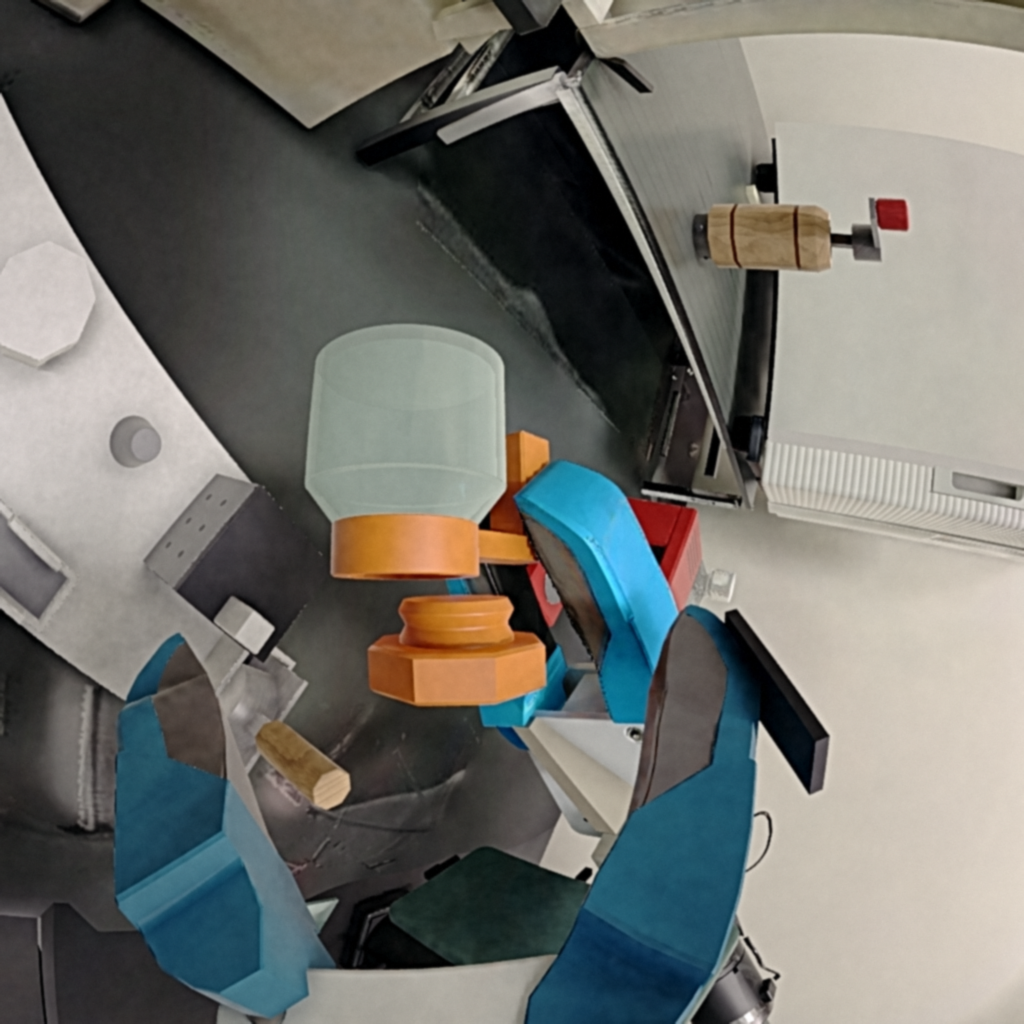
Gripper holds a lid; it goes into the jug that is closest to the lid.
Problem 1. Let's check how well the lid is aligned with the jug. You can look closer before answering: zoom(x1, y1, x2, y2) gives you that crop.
zoom(230, 440, 660, 870)
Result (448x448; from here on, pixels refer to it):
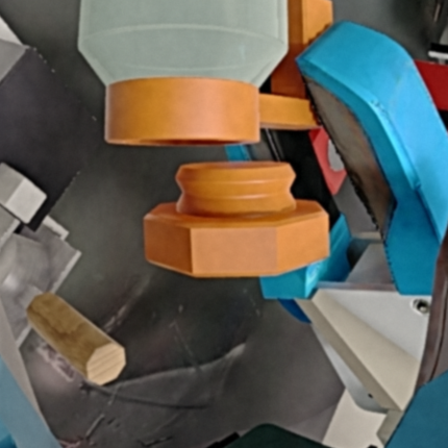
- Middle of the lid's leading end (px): (235, 165)
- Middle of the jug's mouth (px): (182, 142)
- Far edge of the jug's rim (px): (185, 144)
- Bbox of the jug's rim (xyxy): [122, 139, 242, 144]
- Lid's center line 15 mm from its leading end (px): (236, 223)
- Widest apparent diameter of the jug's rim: 120 px
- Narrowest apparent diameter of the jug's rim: 6 px
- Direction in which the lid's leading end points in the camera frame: [-0.03, -0.99, 0.10]
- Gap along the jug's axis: 6.0 mm
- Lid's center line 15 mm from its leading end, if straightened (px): (236, 224)
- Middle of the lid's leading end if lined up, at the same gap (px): (182, 165)
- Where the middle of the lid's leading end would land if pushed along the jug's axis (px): (234, 141)
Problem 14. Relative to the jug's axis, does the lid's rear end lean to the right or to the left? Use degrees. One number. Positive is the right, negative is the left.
0.7
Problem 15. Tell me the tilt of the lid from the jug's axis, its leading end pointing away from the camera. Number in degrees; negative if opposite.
-4.0
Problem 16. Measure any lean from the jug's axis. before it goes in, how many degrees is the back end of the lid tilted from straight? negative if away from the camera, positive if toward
-4.0°
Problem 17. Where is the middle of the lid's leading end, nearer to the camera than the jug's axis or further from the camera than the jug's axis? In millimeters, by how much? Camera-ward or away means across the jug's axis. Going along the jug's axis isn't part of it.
Hard to tell from this view: somewhere between 19.0 mm nearer and 1.0 mm nearer. A closer look or another angle would help.
